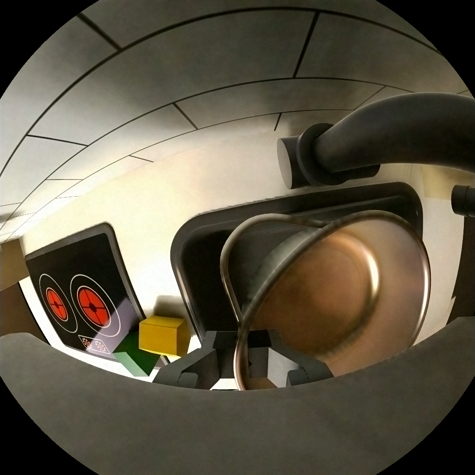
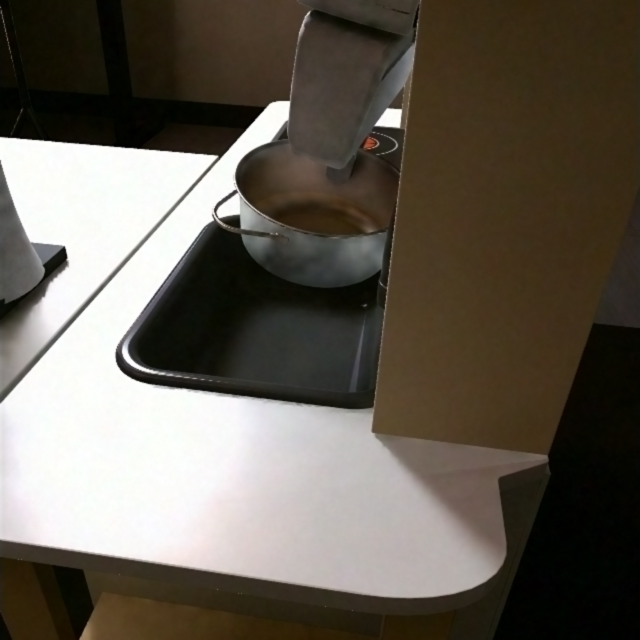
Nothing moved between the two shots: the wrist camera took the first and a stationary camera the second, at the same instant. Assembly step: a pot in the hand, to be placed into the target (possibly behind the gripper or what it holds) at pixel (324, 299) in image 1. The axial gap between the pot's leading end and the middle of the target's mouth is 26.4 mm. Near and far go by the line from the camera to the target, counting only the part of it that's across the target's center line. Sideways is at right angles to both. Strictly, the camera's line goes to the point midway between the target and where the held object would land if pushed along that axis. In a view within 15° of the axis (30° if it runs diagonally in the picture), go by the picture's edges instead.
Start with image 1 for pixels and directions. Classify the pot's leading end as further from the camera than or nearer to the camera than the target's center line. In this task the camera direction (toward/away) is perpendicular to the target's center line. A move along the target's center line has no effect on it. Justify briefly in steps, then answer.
Image 1: leading end at (317, 303), target at (324, 299)
Image 2: leading end at (315, 245), target at (287, 284)
Let g be the gap along the axis, d the offset away from image 1's camera, and s the offset to the right in image 1
s ≈ -5.9 mm
In image 1 it looks -0.9 mm out along the axis: 0.62 g + 0.78 d + 0.02 s = -0.9
In image 2 it looks 28.2 mm out along the axis: 0.87 g - 0.11 d - 0.48 s = 28.2
Solving: g = 26.4 mm, d = -22.0 mm
Final answer: nearer

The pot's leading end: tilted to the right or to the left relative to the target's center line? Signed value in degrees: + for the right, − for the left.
-12

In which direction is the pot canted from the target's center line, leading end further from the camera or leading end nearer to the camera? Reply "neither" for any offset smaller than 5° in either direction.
neither
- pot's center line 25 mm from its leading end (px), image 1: (335, 318)
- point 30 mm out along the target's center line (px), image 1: (336, 320)
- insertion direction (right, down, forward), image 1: [0.08, -0.23, 0.97]
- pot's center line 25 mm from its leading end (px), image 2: (319, 217)
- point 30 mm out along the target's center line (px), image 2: (287, 247)
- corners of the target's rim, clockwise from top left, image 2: (222, 214), (402, 231), (390, 397), (116, 364)
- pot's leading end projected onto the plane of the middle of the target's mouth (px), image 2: (313, 277)
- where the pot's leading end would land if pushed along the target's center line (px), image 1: (307, 285)
